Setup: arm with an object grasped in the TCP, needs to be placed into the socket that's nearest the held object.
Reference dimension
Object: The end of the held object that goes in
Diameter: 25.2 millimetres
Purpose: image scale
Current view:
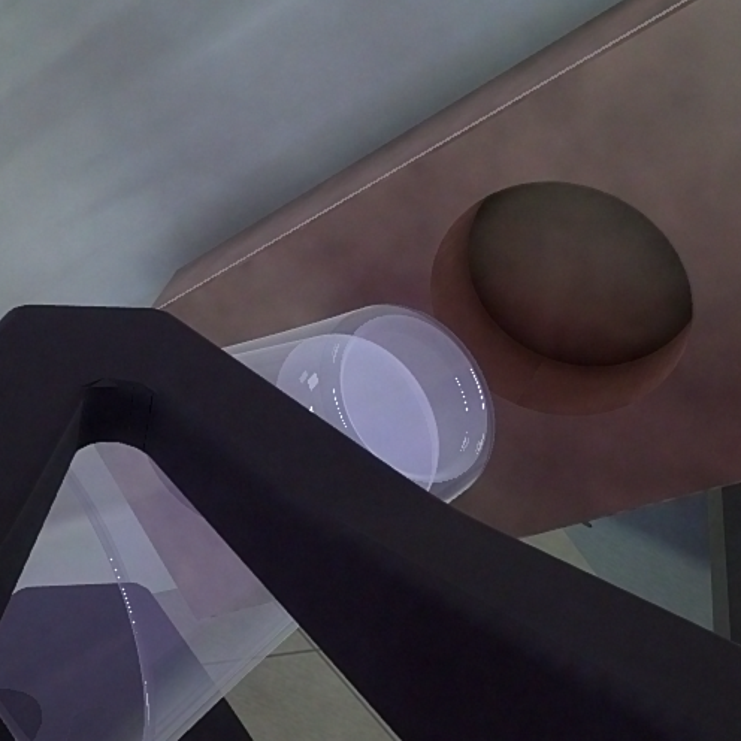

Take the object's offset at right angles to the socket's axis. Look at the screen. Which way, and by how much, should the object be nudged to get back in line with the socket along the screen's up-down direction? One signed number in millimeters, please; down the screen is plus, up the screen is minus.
-12.4 mm
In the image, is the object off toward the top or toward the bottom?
Bottom
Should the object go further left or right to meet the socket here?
right
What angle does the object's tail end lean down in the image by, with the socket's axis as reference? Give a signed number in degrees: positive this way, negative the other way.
-2.2
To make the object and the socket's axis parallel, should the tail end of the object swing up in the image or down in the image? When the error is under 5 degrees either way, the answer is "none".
none
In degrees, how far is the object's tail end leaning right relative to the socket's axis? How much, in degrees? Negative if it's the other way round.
-14.8
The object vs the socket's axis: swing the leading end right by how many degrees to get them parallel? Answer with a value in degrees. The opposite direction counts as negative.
-14.8
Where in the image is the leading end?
[408, 398]
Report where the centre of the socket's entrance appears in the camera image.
[551, 302]
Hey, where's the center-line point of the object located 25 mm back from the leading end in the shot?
[265, 472]
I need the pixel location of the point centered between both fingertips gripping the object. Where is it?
[84, 470]
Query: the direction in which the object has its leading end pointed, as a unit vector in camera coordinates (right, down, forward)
[0.74, -0.21, 0.64]
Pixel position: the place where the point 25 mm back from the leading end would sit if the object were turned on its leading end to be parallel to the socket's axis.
[318, 505]
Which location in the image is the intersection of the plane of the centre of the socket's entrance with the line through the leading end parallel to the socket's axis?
[433, 370]
